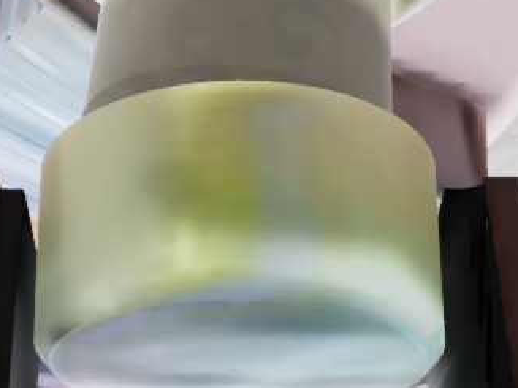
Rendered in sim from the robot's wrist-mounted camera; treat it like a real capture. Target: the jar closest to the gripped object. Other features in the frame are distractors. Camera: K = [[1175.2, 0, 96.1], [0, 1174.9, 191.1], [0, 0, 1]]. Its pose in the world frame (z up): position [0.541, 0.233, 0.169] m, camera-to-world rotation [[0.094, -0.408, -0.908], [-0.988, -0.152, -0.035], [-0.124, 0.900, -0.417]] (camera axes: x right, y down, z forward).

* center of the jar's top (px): (233, 145)
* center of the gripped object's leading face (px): (234, 186)
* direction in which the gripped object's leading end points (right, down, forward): [0.03, -0.90, 0.44]
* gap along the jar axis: 6.9 mm
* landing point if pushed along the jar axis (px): (238, 135)

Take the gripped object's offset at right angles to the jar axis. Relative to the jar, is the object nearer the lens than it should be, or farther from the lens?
Nearer

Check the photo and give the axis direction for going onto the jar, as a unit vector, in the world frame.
[0.00, 0.00, -1.00]

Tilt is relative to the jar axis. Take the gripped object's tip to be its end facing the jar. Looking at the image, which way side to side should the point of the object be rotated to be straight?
Right

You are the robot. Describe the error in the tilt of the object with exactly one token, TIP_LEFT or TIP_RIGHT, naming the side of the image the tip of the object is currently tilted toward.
TIP_LEFT

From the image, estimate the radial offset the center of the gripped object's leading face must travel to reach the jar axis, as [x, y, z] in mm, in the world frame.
[-2.8, 0.1, 0.0]

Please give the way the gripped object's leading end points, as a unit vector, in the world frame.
[-0.03, 0.09, -1.00]

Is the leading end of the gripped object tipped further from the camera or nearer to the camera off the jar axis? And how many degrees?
1° further

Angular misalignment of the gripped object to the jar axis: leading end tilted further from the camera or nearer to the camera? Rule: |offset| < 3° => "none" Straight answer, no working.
none
